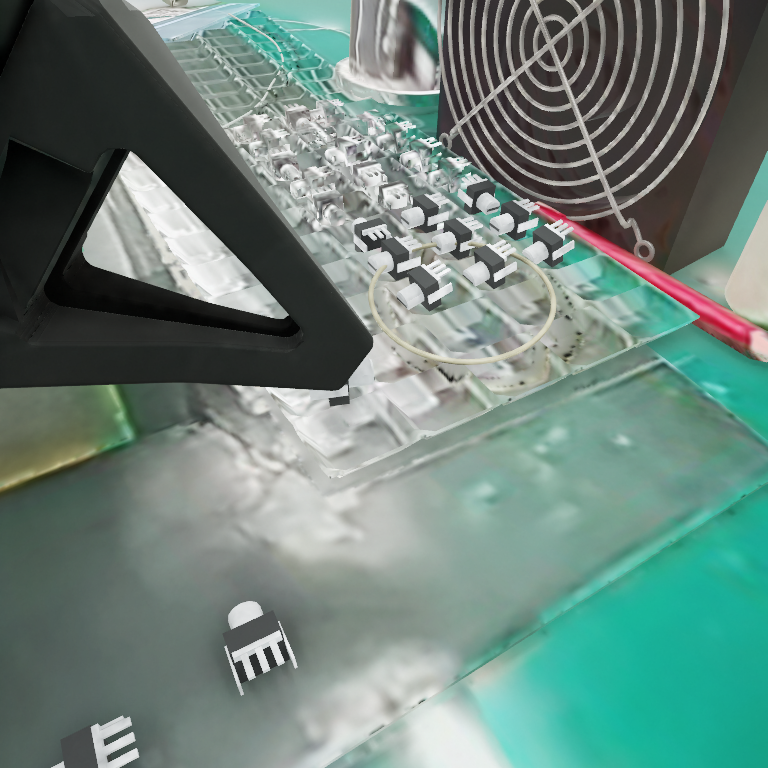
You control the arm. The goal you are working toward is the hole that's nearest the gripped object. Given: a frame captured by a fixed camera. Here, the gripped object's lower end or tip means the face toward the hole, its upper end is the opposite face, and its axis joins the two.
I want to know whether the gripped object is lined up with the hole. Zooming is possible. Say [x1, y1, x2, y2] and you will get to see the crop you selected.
[220, 300, 470, 550]
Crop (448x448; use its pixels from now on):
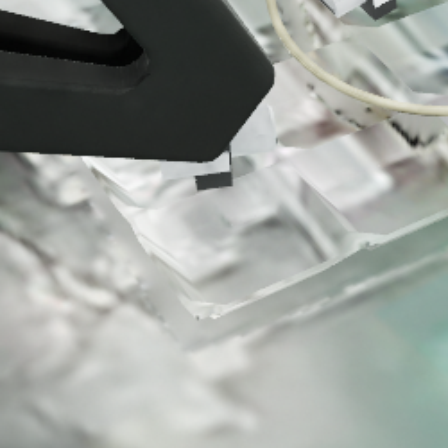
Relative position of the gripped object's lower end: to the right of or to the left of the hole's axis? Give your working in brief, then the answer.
Lower end at (209, 162), hole at (244, 234)
Gap along the axis ≈ 9.4 mm
Pushed straight in, it lands at (212, 210)
Its miss has a component of 31.2 px to the left
Scale that way ≈ 7.42 px/mm
Offset = 31.2 / 7.42 = 4.2 mm
Answer: Left
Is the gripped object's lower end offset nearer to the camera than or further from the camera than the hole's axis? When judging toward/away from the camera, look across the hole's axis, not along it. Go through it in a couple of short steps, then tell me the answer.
Lower end at (209, 162), hole at (244, 234)
Gap along the axis ≈ 9.4 mm
Pushed straight in, it lands at (212, 210)
Its miss has a component of 25.2 px further from the camera
Scale that way ≈ 5.54 px/mm
Offset = 25.2 / 5.54 = 4.5 mm
Answer: Further
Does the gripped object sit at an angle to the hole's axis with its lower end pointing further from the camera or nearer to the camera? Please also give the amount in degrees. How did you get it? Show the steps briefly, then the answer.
If it were straight, the gripped object would be seen about 45° from end-on
It's seen about 45° from end-on
Its upper end leans 45 - 45 = 0°
Answer: 0 degrees
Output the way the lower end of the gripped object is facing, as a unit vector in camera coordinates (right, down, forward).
[0.00, 0.71, 0.71]
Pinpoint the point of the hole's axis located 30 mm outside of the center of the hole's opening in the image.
(239, 61)
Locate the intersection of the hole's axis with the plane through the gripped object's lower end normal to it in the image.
(243, 185)
